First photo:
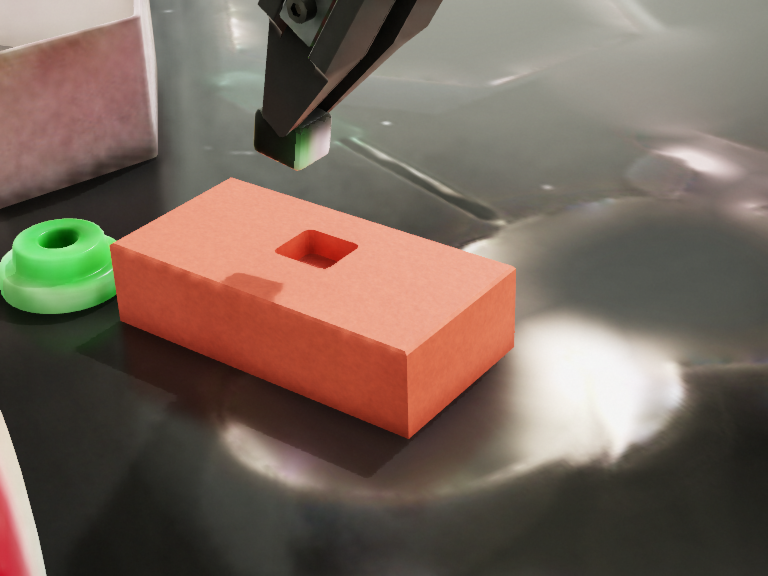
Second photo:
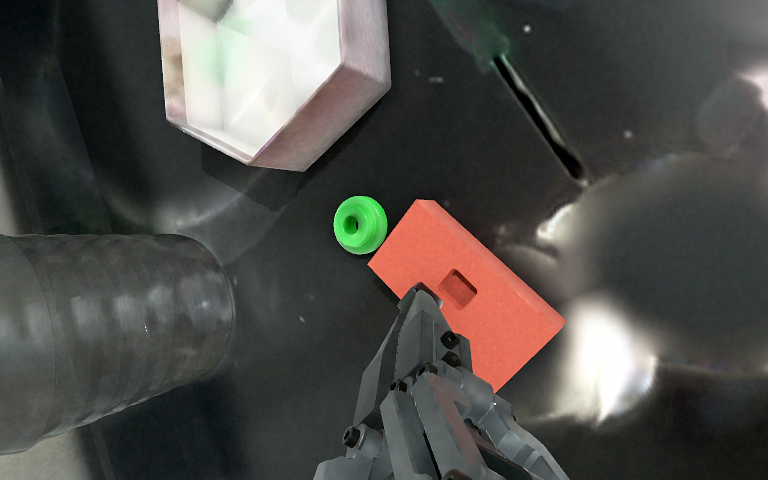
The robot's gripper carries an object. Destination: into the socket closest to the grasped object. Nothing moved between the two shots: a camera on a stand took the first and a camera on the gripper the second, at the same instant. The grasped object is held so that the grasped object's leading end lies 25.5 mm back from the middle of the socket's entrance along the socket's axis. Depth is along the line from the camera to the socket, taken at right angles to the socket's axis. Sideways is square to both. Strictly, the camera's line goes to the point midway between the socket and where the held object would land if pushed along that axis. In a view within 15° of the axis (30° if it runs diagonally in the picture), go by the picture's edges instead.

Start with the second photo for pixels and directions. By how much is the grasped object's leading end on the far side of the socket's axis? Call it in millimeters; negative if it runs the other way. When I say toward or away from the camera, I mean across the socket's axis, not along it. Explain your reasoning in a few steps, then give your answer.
The second photo: leading end at (424, 300), socket at (456, 289)
The first photo: leading end at (291, 153), socket at (316, 248)
Let g be the gap along the axis, d the offset away from the second photo's camera, and s the offset downward in the second photo
s ≈ -0.6 mm
In the second photo it looks 14.1 mm out along the axis: 0.39 g + 0.92 d = 14.1
In the first photo it looks 21.8 mm out along the axis: 0.88 g - 0.2 d - 0.44 s = 21.8
Solving: g = 25.5 mm, d = 4.5 mm
Answer: 4.5

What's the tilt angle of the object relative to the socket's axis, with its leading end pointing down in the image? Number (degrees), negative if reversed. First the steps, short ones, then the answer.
Leading end at (424, 300)
10 mm back along its center line: (416, 307)
If it were straight, that would be at (414, 304)
The difference has a component of 3.9 px down in the image
At about 2.51 px/mm, that's 3.9 / 2.51 = 1.6 mm
Its back end leans asin(1.6 / 10) = 9° that way, so its leading end points up in the image
Answer: -9

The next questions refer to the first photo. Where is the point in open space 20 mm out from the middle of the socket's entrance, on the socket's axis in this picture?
(312, 171)

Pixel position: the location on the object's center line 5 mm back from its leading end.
(292, 133)

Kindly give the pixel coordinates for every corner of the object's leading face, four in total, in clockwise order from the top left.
(250, 151), (284, 132), (331, 154), (298, 175)

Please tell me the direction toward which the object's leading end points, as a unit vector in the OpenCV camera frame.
[-0.09, 0.79, 0.60]

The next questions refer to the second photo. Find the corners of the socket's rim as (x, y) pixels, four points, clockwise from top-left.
(453, 266), (479, 291), (459, 312), (435, 288)

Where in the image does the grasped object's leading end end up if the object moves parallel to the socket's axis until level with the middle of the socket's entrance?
(448, 291)

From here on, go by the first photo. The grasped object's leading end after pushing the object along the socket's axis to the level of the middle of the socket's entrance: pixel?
(298, 252)

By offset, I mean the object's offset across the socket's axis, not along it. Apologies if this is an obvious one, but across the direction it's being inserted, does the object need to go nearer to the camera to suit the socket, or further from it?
further
